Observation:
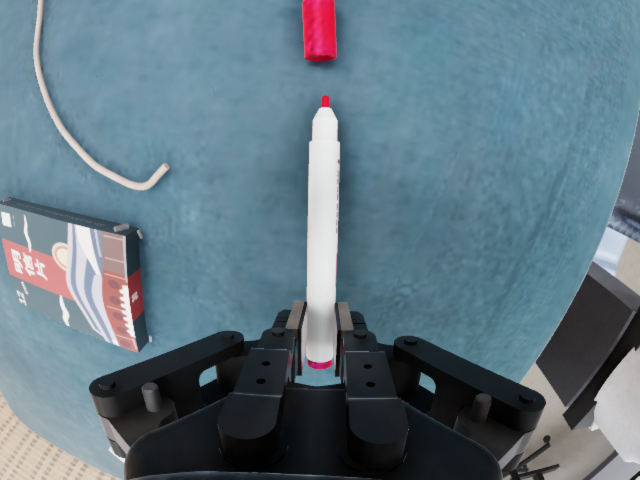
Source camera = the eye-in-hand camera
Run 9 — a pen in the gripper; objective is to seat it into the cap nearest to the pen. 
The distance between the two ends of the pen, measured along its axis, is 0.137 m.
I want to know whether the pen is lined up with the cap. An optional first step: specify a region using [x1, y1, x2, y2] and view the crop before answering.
[280, 40, 410, 170]
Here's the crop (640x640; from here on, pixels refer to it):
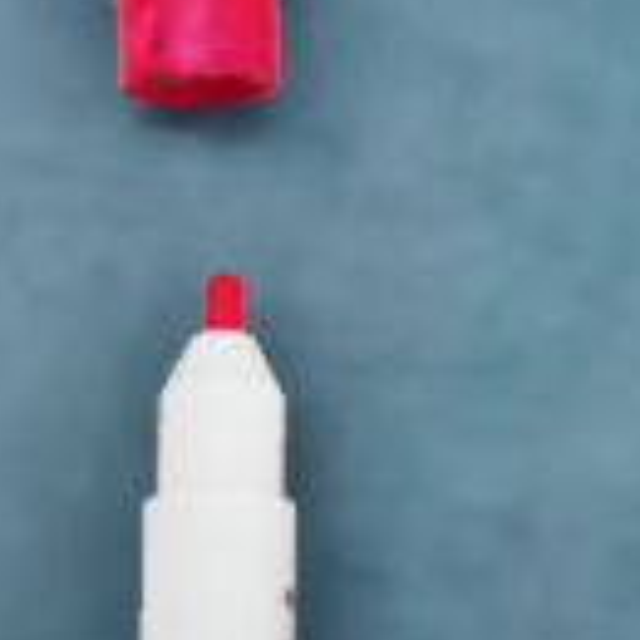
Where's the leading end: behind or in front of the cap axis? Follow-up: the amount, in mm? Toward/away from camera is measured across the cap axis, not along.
Hard to tell from this view: probably between 10 mm in front and 2 mm behind. I'd look again from closer, or from another side.
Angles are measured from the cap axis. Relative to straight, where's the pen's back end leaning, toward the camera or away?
It's leaning toward the camera.
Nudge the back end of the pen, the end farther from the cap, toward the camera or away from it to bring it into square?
Away from it
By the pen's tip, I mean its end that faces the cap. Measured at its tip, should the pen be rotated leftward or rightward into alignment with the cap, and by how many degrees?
Leftward, 3.3°
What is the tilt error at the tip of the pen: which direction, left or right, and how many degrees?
Right, 3.3°
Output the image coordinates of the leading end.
(224, 274)
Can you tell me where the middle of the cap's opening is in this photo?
(201, 90)
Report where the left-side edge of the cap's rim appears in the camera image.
(131, 94)
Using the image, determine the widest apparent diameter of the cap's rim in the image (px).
138 px
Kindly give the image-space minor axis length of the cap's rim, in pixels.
25 px
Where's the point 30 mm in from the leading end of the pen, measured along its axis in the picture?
(218, 564)
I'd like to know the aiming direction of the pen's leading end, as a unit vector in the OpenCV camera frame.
[0.02, -0.99, -0.11]
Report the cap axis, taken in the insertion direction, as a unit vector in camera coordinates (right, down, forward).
[-0.04, -0.93, -0.38]
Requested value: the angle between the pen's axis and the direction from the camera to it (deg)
69.7°
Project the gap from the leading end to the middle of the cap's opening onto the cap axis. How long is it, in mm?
19 mm
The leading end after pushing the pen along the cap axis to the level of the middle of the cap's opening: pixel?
(216, 90)
